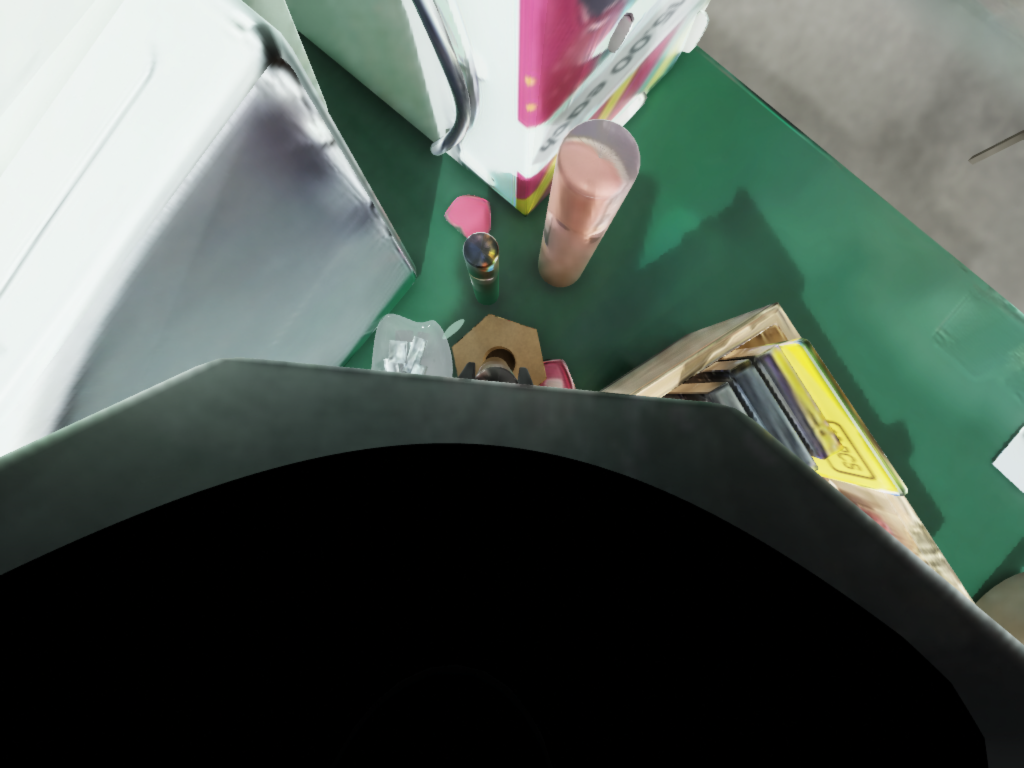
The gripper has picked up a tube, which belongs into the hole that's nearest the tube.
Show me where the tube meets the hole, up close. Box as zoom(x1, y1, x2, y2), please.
zoom(440, 320, 540, 420)
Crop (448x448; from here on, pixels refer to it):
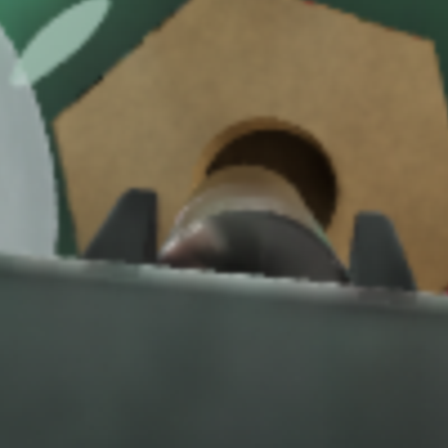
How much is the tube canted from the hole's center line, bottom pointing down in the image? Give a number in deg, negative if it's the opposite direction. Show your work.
Bottom at (244, 229)
50 mm back along its center line: (246, 263)
If it were straight, that would be at (214, 210)
The difference has a component of 52.8 px down in the image
At about 8.24 px/mm, that's 52.8 / 8.24 = 6.4 mm
Its back end leans asin(6.4 / 50) = 7° that way, so its bottom points up in the image
Answer: -7
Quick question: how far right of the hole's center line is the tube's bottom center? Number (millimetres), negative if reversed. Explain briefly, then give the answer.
Bottom at (244, 229), hole at (264, 191)
Gap along the axis ≈ 14.0 mm
Pushed straight in, it lands at (251, 233)
Its miss has a component of 12.8 px left
Scale that way ≈ 6.17 px/mm
Offset = 12.8 / 6.17 = 2.1 mm
Answer: -2.1
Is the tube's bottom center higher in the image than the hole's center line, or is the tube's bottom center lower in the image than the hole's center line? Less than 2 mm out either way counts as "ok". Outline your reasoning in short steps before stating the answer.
Bottom at (244, 229), hole at (264, 191)
Gap along the axis ≈ 14.0 mm
Pushed straight in, it lands at (251, 233)
Its miss has a component of 42.3 px down in the image
Scale that way ≈ 6.18 px/mm
Offset = 42.3 / 6.18 = 6.8 mm
Answer: Lower
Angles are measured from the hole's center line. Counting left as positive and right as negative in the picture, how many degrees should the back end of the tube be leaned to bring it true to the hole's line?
4°
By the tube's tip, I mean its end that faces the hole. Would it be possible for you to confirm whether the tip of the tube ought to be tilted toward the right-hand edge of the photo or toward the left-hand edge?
It ought to be tilted toward the right-hand edge.
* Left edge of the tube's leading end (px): (179, 230)
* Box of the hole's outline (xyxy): [190, 117, 337, 265]
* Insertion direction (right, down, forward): [0.02, 0.01, 1.00]
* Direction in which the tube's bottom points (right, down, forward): [-0.05, -0.12, 0.99]
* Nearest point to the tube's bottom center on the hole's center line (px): (258, 184)
